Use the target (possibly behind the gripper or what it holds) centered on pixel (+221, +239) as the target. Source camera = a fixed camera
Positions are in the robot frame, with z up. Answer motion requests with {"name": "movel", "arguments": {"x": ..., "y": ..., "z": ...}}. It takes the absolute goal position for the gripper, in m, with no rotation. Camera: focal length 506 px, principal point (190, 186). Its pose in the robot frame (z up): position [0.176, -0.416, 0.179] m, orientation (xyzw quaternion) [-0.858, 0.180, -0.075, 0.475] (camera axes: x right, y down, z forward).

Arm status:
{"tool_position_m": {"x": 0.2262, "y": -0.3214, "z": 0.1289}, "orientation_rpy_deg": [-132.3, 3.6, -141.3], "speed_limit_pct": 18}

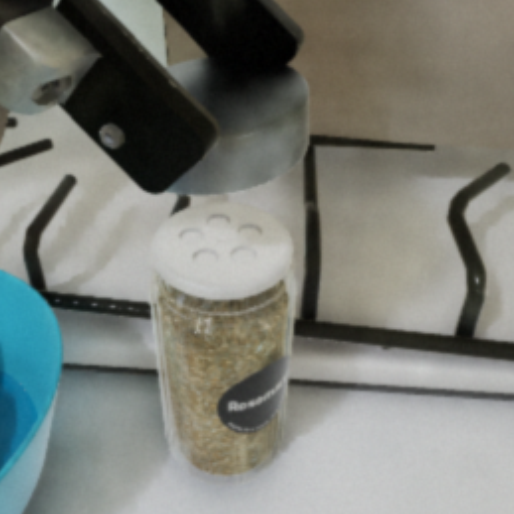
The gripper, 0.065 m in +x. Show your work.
Now at {"x": 0.2262, "y": -0.3214, "z": 0.1289}
Move by {"x": 0.0650, "y": 0.0000, "z": 0.0000}
x: 0.2262 + 0.0650 = 0.2912
y: -0.3214 + 0.0000 = -0.3214
z: 0.1289 + 0.0000 = 0.1289
=> {"name": "movel", "arguments": {"x": 0.2912, "y": -0.3214, "z": 0.1289}}
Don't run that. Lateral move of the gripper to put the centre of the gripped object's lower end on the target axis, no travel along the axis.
{"name": "movel", "arguments": {"x": 0.2267, "y": -0.3229, "z": 0.1289}}
